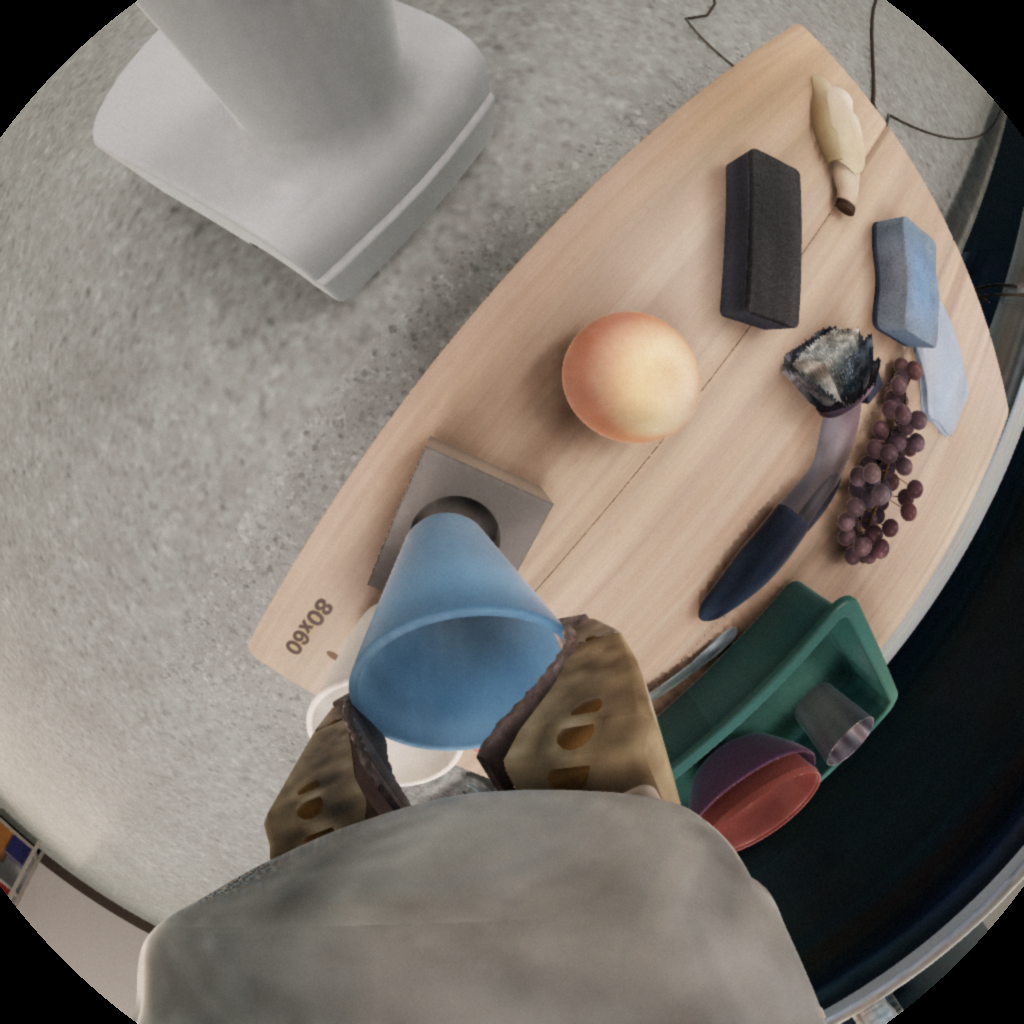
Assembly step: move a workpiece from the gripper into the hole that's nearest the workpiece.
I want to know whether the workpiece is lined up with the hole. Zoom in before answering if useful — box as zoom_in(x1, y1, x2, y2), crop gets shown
zoom_in(300, 450, 630, 780)
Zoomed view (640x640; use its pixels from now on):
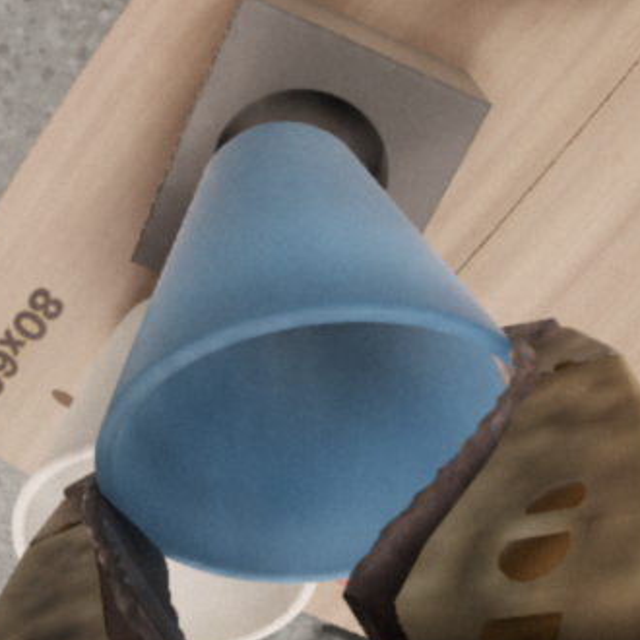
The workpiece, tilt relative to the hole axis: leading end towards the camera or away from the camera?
towards
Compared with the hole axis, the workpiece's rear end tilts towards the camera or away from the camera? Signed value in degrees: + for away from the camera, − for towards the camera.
13
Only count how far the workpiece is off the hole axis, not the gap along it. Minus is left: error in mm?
-5 mm
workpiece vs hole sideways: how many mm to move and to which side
5 mm, right
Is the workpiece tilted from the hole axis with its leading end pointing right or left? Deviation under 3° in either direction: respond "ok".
left
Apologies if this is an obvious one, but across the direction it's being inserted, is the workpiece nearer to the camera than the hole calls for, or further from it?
nearer
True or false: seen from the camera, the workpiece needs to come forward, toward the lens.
False
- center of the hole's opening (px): (300, 174)
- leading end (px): (281, 187)
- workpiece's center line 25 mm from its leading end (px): (290, 246)
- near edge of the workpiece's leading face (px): (284, 118)
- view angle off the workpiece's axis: 35°
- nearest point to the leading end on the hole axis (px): (300, 200)
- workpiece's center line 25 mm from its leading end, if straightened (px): (279, 227)
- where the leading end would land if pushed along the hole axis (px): (282, 162)
